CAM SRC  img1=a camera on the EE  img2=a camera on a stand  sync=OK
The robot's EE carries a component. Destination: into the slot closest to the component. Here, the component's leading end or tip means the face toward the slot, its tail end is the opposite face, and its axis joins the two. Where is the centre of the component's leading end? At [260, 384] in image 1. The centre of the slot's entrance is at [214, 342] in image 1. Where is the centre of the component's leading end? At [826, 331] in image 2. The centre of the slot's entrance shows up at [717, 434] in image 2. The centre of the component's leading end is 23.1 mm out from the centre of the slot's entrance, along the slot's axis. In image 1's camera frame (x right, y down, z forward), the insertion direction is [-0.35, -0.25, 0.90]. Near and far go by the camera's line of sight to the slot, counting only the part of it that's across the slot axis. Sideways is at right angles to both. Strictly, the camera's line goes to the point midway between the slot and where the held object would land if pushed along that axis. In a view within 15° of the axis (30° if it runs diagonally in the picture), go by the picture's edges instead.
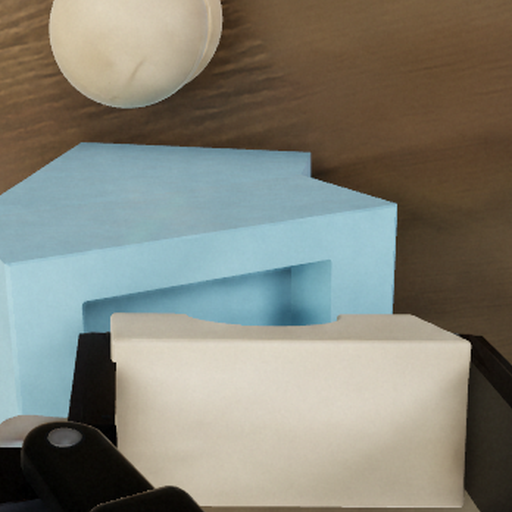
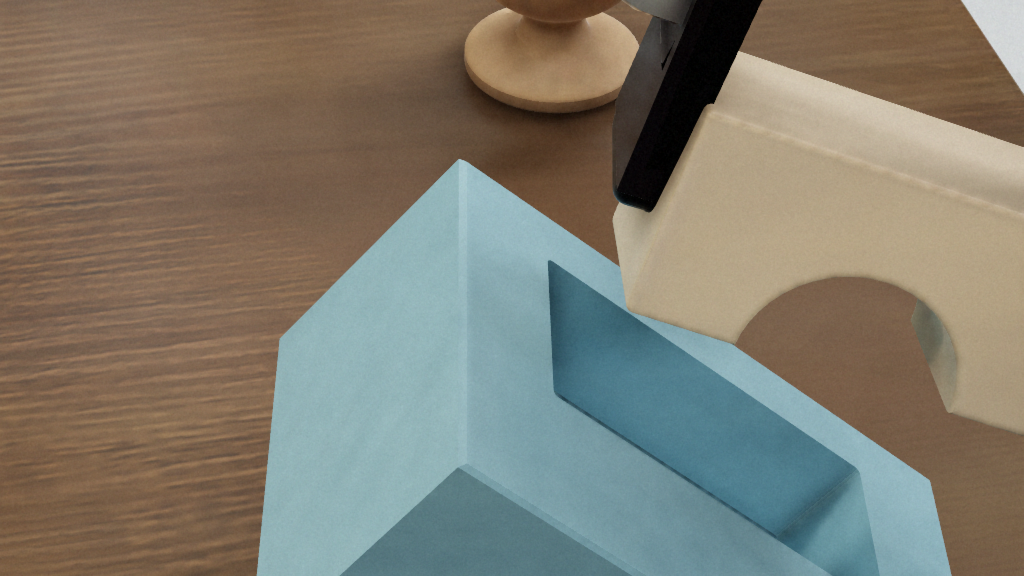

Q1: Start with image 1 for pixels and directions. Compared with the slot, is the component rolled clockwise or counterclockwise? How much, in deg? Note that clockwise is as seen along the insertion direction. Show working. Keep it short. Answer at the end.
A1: Across its leading end, its midline runs from [110, 383] to [410, 385]
Matched to the slot, that would run from [110, 397] to [410, 371]
So it's rolled about 5° clockwise
=> clockwise, 5 deg

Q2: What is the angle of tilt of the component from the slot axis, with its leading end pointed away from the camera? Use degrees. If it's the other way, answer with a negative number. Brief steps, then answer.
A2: If it were straight, the component would be seen about 38° from end-on
It's seen about 17° from end-on
Its tail end leans 38 - 17 = 21° toward the camera, so its leading end points away from the camera
=> 21

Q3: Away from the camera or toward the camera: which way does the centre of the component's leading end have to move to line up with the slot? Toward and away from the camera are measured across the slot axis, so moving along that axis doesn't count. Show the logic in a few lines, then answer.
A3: Image 1: leading end at [260, 384], slot at [214, 342]
Image 2: leading end at [826, 331], slot at [717, 434]
Let g be the gap along the axis, d the offset away from image 1's camera, and s the offset downward in image 1
s ≈ 1.4 mm
In image 1 it looks 12.5 mm out along the axis: 0.56 g + 0.83 d = 12.5
In image 2 it looks 20.3 mm out along the axis: 0.9 g - 0.07 d - 0.42 s = 20.3
Solving: g = 23.2 mm, d = -0.6 mm
=> away
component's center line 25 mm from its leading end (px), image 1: [285, 418]
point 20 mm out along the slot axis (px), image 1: [258, 374]
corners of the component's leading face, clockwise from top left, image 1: [110, 312], [413, 313], [407, 455], [109, 453]
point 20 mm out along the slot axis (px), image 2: [817, 348]
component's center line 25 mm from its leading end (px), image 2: [900, 170]
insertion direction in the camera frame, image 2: [-0.65, 0.62, 0.45]
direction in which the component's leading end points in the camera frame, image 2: [-0.34, 0.86, 0.39]
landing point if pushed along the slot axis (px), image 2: [710, 432]
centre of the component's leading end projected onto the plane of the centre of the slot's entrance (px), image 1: [208, 345]

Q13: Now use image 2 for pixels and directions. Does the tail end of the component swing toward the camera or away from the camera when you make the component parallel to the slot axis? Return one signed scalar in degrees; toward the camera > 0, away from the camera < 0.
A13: -1
